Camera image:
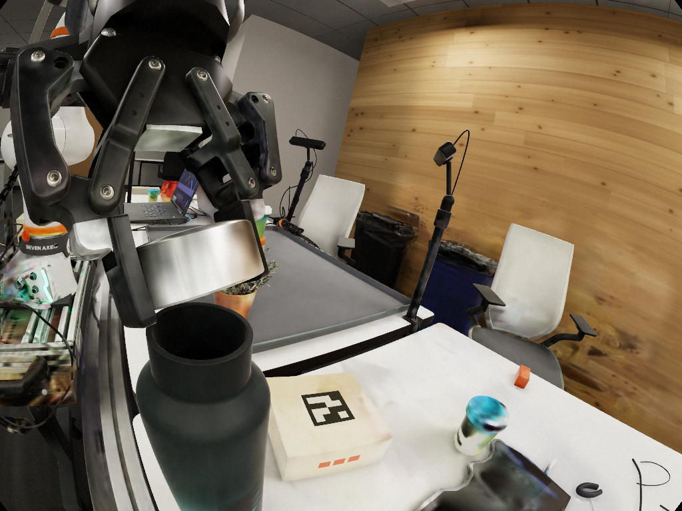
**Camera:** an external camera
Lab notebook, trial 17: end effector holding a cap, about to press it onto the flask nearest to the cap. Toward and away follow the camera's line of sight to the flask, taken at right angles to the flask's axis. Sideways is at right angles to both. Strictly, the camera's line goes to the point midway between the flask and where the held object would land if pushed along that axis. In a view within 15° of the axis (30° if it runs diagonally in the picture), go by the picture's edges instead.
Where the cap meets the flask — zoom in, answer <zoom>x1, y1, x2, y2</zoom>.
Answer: <zoom>80, 150, 320, 390</zoom>
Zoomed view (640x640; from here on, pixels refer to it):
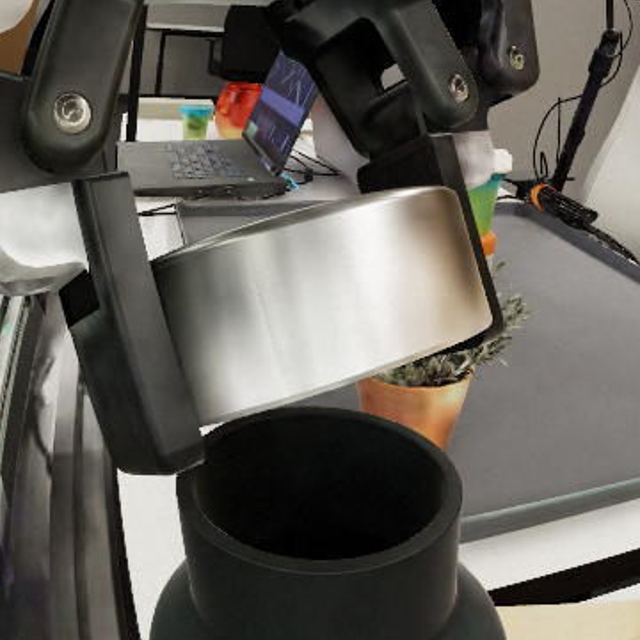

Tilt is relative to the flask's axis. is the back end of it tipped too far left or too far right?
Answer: left

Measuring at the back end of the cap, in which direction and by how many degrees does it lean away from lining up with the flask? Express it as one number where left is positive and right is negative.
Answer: +19.4°

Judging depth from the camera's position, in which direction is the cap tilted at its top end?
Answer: Away from the camera's position

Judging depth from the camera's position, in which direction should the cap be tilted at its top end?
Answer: Toward the camera's position

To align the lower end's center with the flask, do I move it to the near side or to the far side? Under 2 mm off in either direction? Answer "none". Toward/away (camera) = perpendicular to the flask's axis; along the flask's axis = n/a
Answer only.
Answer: none
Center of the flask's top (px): (318, 475)
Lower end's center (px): (321, 375)
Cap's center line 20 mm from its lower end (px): (285, 249)
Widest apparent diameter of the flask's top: 288 px
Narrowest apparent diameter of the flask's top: 166 px
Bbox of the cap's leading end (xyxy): [152, 322, 493, 435]
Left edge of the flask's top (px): (175, 470)
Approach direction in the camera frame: [-0.21, 0.94, 0.28]
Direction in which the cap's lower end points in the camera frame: [0.26, 0.96, 0.09]
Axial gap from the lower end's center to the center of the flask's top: 18.5 mm
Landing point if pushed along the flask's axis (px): (321, 475)
